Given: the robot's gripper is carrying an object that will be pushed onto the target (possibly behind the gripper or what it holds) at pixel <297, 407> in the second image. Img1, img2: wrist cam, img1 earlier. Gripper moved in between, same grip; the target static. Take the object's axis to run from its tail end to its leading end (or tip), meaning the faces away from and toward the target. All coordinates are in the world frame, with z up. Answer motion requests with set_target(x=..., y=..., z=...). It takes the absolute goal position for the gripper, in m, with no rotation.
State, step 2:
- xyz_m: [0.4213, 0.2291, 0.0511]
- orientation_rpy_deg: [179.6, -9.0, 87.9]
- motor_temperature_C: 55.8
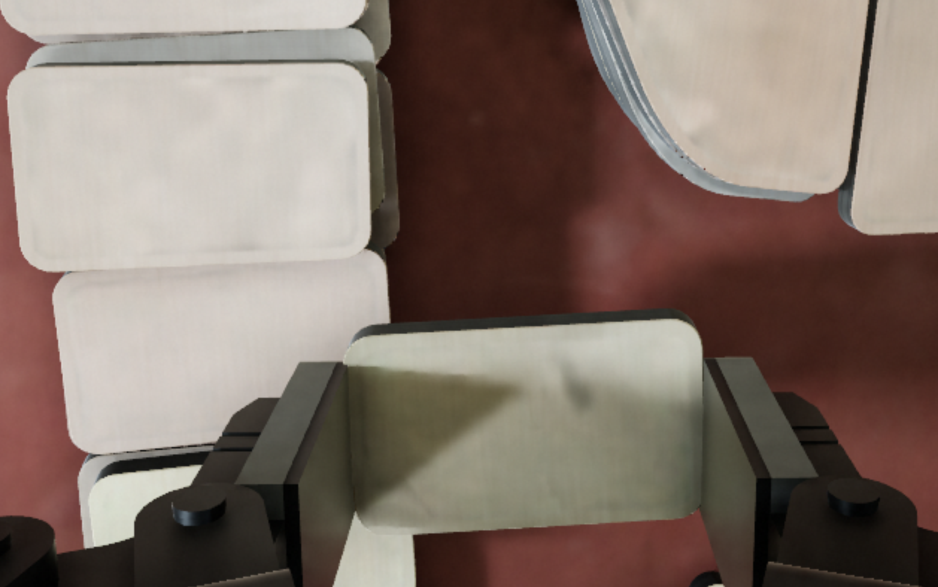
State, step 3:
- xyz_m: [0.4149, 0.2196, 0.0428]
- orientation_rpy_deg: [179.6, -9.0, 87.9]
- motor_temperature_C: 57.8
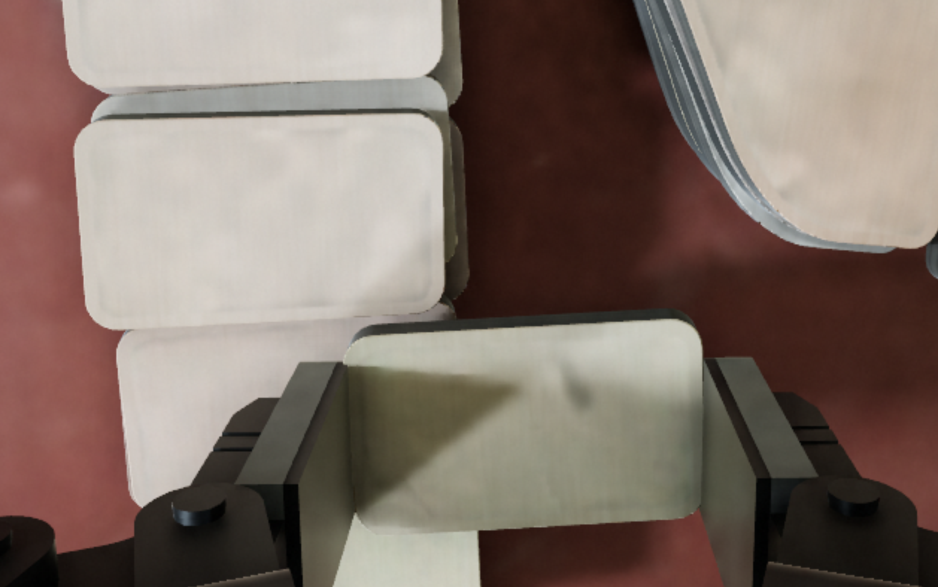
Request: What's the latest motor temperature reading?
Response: 57.8 C
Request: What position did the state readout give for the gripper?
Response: [0.4149, 0.2196, 0.0428]
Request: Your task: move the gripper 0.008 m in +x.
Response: set_target(x=0.4229, y=0.2196, z=0.0428)
